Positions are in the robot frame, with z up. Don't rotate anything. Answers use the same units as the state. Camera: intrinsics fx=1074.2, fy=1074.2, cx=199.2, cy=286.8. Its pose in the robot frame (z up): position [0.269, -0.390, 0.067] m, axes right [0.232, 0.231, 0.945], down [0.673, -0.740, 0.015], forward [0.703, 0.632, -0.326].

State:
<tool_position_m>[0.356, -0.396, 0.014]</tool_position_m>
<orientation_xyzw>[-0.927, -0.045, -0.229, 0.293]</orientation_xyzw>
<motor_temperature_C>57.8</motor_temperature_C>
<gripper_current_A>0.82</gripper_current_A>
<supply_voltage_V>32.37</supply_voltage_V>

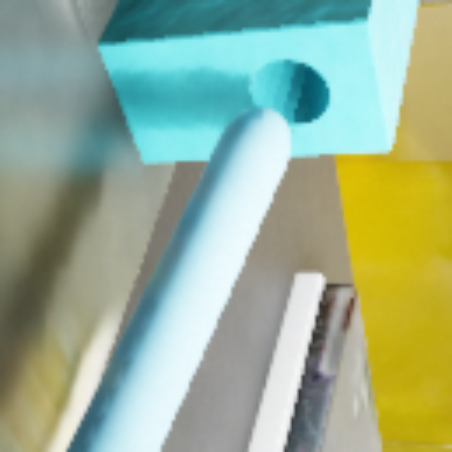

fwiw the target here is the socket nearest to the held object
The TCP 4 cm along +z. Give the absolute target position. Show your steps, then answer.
Now at [0.356, -0.396, 0.014]
Move by [0.000, 0.000, 0.040]
x: 0.356 + 0.000 = 0.356
y: -0.396 + 0.000 = -0.396
z: 0.014 + 0.040 = 0.054
Answer: [0.356, -0.396, 0.054]

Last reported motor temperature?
57.8 C

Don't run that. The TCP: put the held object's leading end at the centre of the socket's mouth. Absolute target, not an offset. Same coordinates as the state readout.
[0.356, -0.389, 0.016]
